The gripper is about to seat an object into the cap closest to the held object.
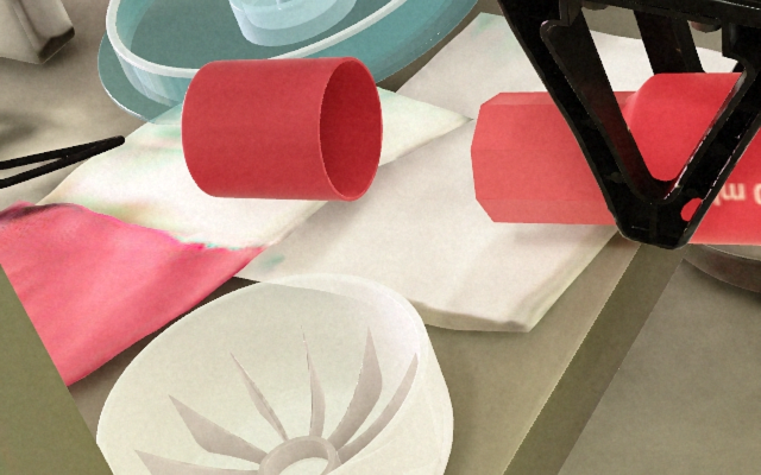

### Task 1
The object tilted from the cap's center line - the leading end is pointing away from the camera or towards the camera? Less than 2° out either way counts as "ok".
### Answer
ok
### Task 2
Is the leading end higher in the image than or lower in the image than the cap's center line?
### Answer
Lower
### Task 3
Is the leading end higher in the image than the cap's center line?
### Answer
No
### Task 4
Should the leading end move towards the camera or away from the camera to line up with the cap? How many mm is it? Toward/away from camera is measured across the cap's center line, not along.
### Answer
17.2 mm away
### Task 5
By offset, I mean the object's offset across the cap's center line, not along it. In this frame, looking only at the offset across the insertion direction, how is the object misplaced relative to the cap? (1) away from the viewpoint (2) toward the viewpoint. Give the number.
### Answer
2
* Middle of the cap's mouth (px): (351, 129)
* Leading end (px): (496, 157)
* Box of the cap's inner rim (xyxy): [319, 60, 381, 197]
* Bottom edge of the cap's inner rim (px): (351, 197)
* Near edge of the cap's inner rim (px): (319, 128)
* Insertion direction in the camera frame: [-0.90, -0.02, 0.44]
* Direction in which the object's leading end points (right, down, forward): [-0.89, -0.02, 0.45]
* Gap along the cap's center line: 44.1 mm
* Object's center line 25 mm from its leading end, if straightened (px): (605, 157)
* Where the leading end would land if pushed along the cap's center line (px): (317, 156)
